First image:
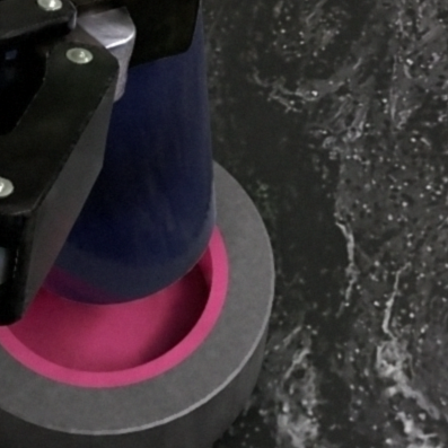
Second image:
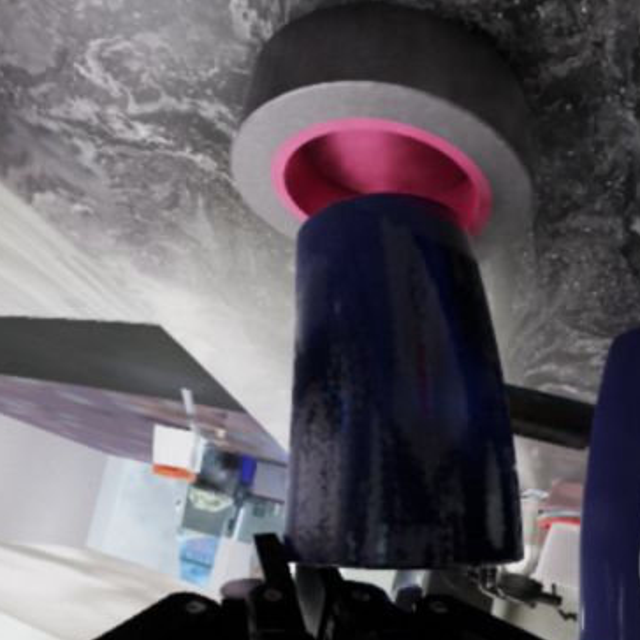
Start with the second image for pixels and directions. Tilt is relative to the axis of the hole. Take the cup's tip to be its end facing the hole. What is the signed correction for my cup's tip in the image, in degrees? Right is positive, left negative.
13.7°

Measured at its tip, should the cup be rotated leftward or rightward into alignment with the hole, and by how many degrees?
Rightward, 13.7°

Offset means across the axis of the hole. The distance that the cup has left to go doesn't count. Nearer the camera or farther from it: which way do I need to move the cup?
Nearer the camera.

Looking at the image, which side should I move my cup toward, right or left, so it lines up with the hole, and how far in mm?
Left, 2 mm
